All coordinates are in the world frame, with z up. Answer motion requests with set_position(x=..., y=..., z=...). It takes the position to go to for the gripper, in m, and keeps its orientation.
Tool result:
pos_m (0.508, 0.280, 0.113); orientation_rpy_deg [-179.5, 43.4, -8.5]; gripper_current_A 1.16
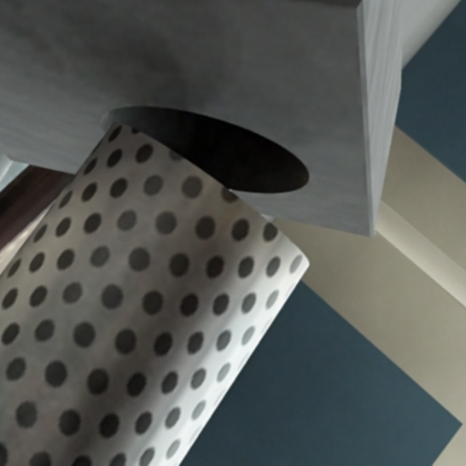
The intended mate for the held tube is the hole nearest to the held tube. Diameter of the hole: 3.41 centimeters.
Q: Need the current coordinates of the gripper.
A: (0.508, 0.280, 0.113)
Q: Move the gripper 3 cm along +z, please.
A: set_position(x=0.508, y=0.280, z=0.143)
